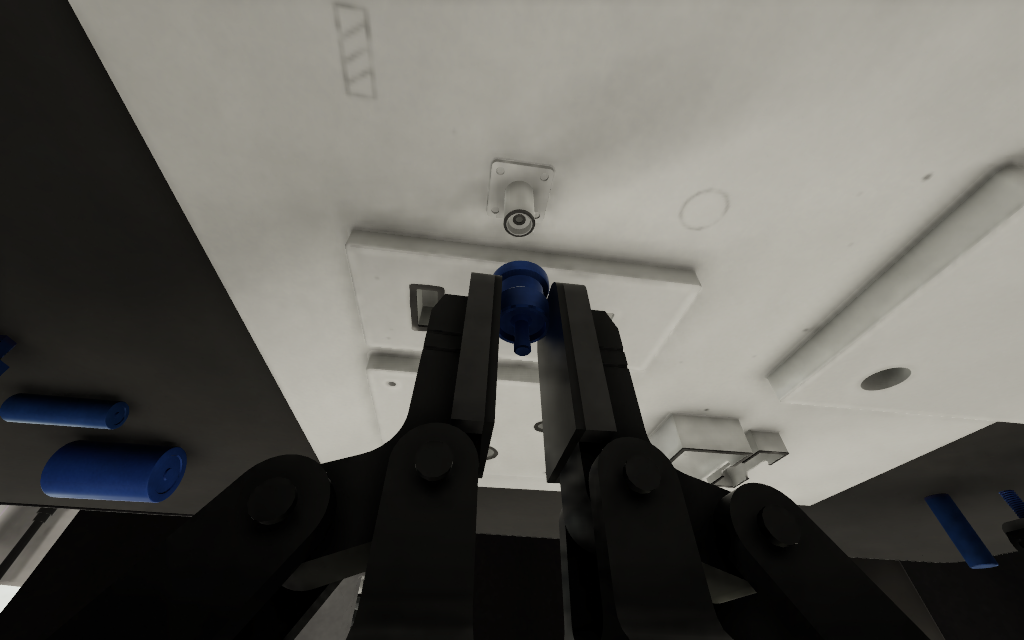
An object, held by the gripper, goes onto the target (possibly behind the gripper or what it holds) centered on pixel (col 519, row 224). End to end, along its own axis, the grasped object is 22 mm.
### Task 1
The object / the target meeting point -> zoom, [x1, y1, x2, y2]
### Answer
[410, 170, 640, 400]
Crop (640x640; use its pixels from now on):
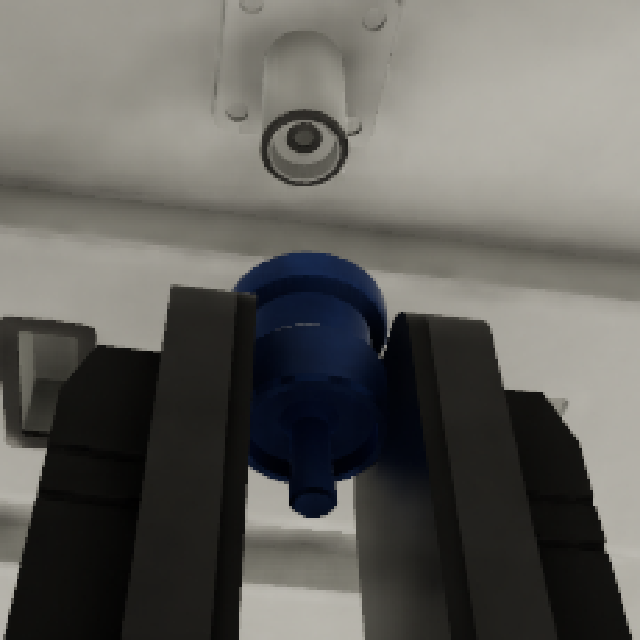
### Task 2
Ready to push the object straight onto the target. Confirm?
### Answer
Not yet. Move the object 7.2 mm toward the viewer. Then push it straight on.
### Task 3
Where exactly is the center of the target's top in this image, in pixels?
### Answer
[304, 151]
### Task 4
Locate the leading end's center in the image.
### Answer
[306, 312]
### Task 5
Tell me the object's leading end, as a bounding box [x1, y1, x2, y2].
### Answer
[226, 247, 386, 369]
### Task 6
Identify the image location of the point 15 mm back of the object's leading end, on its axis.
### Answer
[308, 434]
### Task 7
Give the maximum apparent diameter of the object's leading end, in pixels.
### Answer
160
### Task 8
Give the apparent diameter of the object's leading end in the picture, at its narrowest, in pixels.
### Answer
122
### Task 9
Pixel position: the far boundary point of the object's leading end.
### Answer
[306, 369]
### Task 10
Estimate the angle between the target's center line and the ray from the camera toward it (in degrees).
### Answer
34
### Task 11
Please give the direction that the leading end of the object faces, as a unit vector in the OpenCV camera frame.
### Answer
[0.00, -0.72, 0.69]
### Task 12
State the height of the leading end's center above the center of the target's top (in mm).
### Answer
14.5
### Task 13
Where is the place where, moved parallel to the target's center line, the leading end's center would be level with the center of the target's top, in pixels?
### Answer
[305, 214]
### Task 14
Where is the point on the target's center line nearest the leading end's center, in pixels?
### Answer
[305, 249]
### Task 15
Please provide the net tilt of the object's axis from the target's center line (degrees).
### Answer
1
